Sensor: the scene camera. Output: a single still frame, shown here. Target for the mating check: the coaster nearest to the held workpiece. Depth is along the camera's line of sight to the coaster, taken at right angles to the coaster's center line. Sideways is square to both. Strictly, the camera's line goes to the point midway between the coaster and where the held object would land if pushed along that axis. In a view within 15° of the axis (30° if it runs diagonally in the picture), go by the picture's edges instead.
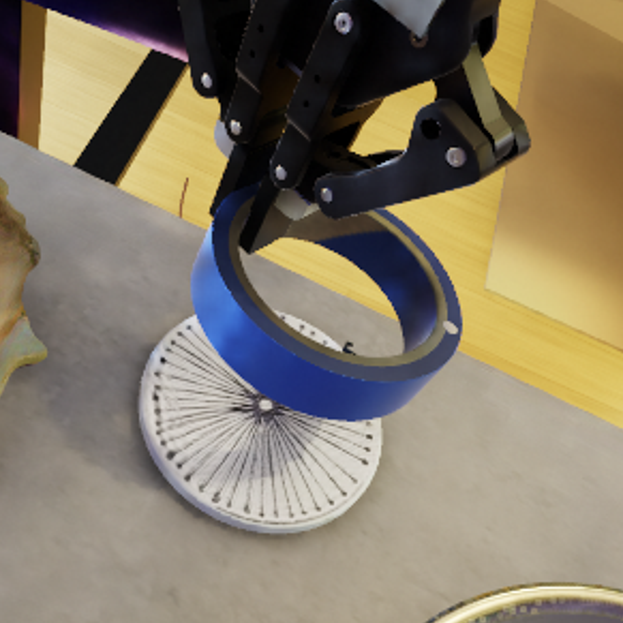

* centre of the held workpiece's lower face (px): [312, 311]
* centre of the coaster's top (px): [264, 405]
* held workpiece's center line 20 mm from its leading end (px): [335, 276]
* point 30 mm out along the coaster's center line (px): [286, 366]
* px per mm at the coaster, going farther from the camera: 2.0
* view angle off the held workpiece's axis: 47°
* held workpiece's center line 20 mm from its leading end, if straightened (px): [331, 278]
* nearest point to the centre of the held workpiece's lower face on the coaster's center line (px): [305, 334]
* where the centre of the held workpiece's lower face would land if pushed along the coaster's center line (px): [271, 383]

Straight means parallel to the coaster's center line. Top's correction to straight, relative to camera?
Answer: 5° toward the camera.

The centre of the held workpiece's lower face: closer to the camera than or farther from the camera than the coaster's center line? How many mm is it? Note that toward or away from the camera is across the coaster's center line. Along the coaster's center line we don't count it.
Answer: farther, 11.3 mm

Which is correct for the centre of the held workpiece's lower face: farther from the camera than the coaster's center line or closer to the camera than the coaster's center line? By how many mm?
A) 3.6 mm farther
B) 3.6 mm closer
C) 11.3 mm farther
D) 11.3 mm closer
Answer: C

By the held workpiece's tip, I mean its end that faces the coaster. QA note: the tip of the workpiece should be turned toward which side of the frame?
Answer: Right

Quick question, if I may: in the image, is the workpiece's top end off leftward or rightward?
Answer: It is off 3° rightward.
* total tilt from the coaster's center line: 6°
